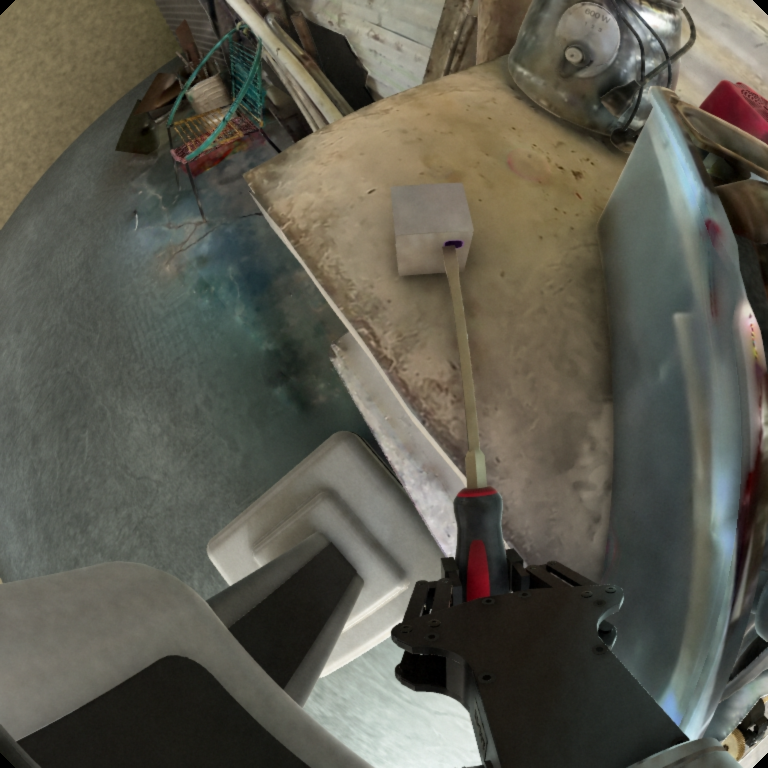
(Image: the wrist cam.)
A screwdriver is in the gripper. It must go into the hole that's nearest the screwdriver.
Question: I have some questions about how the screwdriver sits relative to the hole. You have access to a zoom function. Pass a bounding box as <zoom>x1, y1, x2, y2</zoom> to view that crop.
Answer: <zoom>400, 200, 500, 300</zoom>
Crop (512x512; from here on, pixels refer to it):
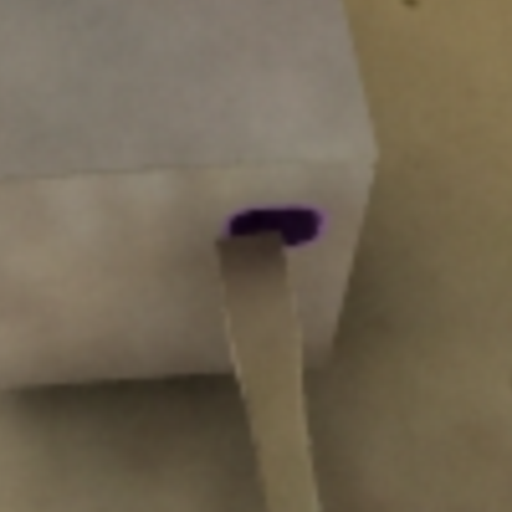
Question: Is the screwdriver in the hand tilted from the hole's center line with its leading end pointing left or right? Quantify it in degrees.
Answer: 0°
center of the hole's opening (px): (274, 227)
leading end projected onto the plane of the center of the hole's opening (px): (247, 232)
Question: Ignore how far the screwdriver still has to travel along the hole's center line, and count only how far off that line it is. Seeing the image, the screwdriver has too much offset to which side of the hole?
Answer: The left
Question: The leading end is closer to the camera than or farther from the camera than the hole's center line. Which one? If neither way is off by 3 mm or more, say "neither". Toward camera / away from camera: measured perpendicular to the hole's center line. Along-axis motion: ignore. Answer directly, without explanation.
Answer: neither
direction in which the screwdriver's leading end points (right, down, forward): [-0.07, -0.98, 0.20]
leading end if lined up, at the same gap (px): (275, 231)
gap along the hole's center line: 0.6 mm
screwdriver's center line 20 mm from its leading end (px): (272, 383)
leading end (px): (247, 236)
